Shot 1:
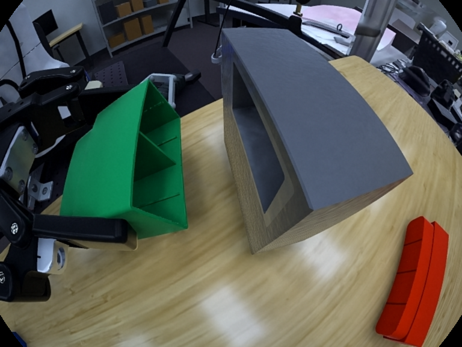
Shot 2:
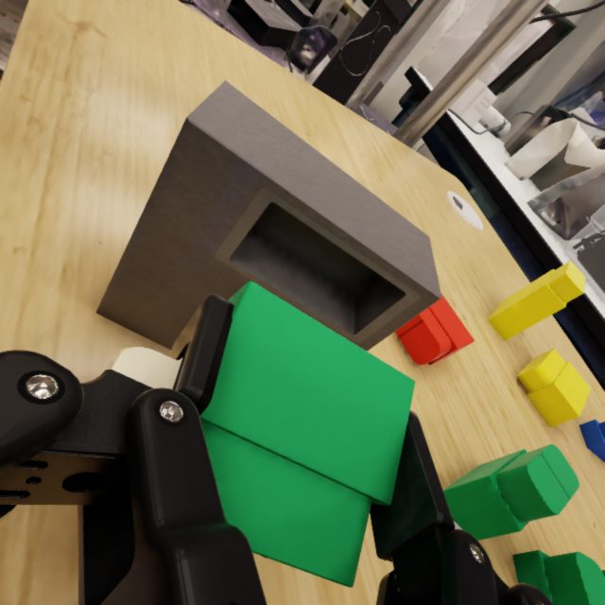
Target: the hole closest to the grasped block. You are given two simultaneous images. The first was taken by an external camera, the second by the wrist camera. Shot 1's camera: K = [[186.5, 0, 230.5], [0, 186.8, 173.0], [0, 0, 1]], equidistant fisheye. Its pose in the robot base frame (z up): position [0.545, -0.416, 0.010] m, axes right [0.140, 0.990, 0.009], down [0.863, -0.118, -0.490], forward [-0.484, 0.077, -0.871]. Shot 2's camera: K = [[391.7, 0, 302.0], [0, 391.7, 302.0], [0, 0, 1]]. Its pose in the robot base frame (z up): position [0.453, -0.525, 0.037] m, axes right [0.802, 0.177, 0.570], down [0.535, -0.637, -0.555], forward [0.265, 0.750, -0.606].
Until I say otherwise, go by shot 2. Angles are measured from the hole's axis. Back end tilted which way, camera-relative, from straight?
Away from the camera.
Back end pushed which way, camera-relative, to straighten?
Toward the camera.
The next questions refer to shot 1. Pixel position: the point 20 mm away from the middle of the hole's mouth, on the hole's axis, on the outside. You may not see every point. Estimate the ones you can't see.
(201, 137)
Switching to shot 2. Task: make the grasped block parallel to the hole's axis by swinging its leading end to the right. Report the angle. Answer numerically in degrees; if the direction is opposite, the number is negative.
-10
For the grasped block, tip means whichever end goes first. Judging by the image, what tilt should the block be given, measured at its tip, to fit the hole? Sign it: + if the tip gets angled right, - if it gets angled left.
-10°
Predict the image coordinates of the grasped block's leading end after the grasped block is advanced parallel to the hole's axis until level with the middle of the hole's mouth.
(322, 277)
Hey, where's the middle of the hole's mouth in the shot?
(317, 276)
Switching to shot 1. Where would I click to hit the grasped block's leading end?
(162, 145)
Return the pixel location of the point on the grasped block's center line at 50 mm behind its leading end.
(93, 181)
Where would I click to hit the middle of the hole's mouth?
(248, 130)
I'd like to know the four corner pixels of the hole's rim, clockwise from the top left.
(233, 60), (285, 177), (264, 214), (232, 110)
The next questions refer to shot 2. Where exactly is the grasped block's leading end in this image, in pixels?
(313, 346)
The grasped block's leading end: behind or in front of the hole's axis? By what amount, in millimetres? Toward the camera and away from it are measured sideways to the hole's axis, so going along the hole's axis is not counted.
in front, 0.3 mm
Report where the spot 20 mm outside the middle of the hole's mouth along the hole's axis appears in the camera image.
(312, 311)
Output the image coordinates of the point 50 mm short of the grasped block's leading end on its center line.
(255, 509)
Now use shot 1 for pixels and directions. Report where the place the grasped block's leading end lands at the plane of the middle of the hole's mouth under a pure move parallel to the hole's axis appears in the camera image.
(250, 130)
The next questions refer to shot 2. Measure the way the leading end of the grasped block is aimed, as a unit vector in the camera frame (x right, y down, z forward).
[0.32, -0.81, 0.49]
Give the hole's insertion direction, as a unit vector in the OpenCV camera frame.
[0.12, -0.67, 0.73]
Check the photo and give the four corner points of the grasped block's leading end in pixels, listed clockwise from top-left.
(214, 311), (250, 279), (417, 381), (357, 392)
